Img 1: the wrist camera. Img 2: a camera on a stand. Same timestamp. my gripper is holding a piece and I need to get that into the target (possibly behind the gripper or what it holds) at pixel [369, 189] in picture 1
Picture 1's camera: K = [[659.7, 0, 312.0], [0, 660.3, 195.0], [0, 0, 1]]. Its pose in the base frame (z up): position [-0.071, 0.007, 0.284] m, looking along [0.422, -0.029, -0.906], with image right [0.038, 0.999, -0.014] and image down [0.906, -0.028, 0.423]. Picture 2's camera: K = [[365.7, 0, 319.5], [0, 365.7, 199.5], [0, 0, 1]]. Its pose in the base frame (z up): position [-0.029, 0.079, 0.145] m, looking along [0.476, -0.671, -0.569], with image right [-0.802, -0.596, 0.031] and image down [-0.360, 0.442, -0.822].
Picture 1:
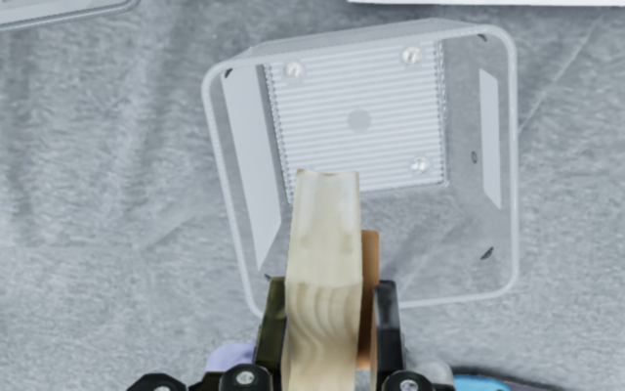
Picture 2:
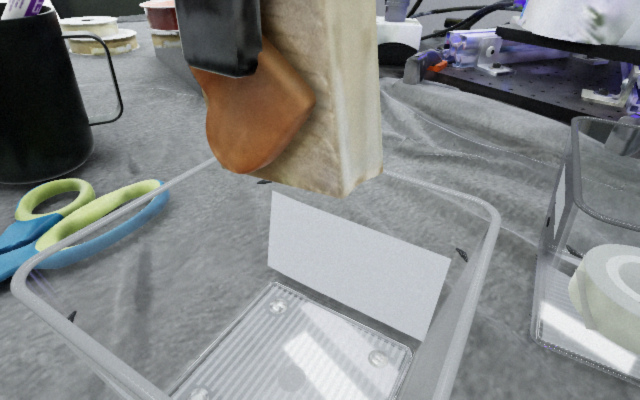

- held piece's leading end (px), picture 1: [325, 230]
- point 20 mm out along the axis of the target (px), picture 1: [373, 215]
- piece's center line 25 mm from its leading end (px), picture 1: [323, 282]
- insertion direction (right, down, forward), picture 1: [0.01, -0.42, 0.91]
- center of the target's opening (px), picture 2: [288, 235]
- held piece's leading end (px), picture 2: [296, 171]
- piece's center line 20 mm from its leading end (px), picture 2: [286, 105]
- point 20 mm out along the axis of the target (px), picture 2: [287, 173]
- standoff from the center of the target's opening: 10.0 mm
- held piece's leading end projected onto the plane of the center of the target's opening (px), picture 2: [296, 198]
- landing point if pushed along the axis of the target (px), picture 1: [325, 216]
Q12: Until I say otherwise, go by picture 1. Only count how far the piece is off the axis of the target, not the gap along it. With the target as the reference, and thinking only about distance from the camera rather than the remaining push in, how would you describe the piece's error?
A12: Further from the camera than the target
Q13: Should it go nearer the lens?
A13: Yes
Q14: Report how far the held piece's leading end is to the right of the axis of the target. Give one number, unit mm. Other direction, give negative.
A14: -15.9
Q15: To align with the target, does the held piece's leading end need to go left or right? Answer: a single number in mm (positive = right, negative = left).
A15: 15.9
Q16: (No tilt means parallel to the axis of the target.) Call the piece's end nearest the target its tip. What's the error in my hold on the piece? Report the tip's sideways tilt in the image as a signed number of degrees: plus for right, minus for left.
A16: 3°
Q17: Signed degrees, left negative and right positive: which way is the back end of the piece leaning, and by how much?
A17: -3°
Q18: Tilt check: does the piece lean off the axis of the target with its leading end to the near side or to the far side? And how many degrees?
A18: near side, 12°
